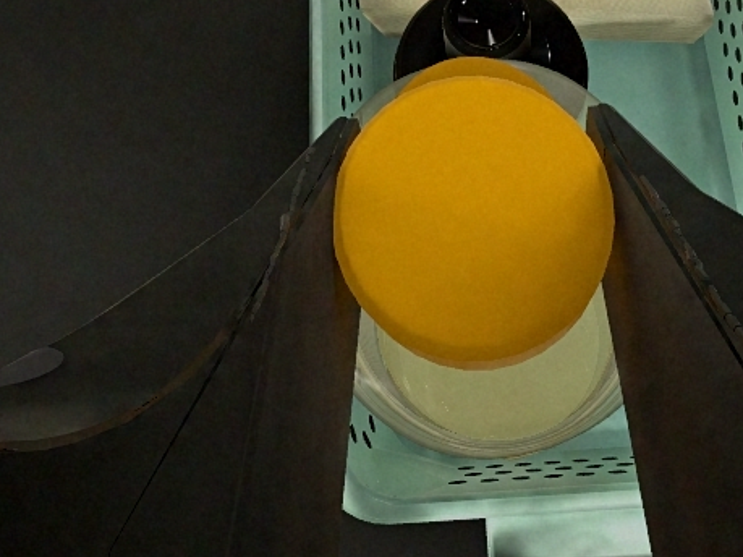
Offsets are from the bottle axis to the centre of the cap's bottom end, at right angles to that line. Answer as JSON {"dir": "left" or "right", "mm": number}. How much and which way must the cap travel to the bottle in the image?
{"dir": "left", "mm": 1}

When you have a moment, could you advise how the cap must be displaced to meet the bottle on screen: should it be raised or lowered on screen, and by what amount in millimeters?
Raised, 18 mm

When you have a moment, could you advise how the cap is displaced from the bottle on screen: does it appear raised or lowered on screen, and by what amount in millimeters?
Lowered, 18 mm
